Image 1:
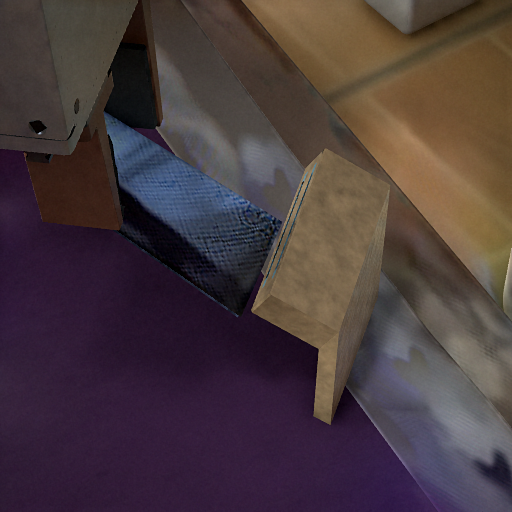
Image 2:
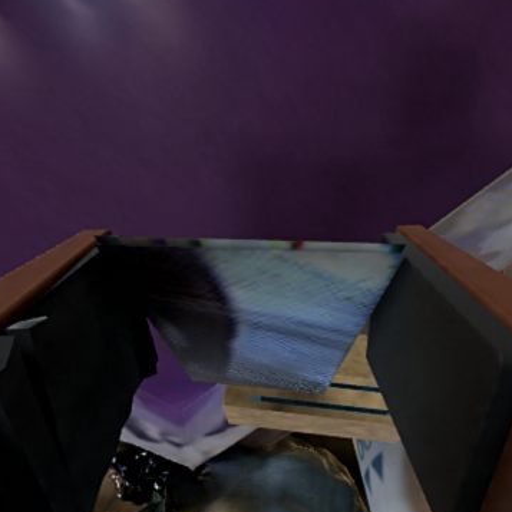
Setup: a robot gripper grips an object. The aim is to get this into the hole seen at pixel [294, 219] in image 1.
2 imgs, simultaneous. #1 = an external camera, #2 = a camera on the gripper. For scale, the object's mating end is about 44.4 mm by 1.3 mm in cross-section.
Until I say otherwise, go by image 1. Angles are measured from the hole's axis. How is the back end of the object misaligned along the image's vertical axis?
Tilted up
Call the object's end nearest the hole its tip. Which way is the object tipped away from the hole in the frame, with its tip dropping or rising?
dropping
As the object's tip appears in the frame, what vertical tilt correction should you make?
Tip tilted up
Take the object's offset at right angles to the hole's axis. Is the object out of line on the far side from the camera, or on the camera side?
On the camera side, 11 mm.
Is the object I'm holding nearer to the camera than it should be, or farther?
It's nearer than it should be.
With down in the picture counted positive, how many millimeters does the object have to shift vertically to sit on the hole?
-21 mm
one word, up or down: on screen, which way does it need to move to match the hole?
up
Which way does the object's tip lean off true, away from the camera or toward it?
Away
